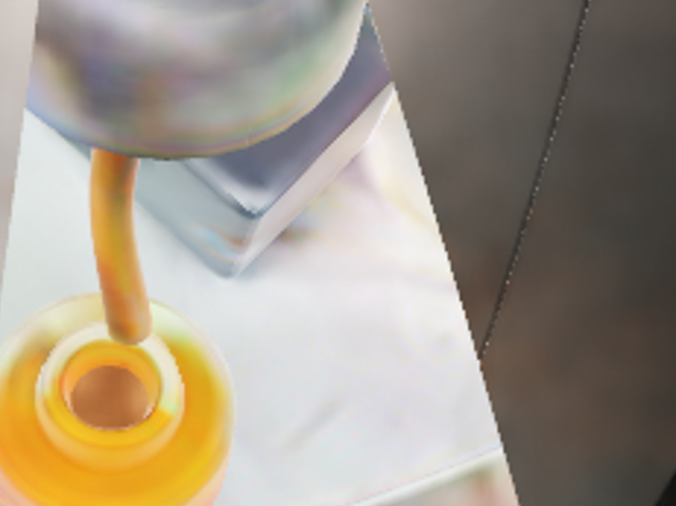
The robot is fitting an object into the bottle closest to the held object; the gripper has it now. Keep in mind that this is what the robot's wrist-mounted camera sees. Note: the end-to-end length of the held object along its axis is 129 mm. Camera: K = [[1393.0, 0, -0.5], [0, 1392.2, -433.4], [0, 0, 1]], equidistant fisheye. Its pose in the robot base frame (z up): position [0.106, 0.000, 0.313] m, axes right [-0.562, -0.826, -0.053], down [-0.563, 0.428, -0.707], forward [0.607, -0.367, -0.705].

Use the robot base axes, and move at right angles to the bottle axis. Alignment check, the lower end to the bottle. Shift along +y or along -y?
+y
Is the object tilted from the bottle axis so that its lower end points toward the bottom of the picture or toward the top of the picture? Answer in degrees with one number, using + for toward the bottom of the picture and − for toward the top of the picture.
8
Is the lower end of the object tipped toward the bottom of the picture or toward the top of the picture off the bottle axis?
down
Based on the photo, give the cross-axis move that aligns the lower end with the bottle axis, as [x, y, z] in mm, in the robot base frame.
[-4.5, 6.4, 0.0]
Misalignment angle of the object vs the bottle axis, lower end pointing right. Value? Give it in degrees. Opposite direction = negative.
0
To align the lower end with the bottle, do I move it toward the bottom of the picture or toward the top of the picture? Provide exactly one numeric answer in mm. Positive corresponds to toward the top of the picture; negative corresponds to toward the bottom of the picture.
-7
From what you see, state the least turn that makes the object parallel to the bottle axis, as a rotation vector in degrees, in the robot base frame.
[-5, -7, 0]
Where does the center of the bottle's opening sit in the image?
(111, 383)
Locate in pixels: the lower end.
(129, 327)
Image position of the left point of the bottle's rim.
(61, 385)
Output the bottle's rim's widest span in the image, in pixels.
99
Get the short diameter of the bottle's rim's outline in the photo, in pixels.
90
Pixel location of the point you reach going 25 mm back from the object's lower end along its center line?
(134, 259)
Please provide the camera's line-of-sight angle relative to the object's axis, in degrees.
22
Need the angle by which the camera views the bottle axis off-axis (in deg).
11
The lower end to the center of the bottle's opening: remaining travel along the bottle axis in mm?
Hard to tell when looking along the axis: probably 0 to 12 mm. A side view would help.
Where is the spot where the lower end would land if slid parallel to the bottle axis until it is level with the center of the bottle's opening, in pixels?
(128, 336)
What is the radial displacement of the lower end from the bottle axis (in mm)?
8
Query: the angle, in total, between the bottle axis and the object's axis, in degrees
8
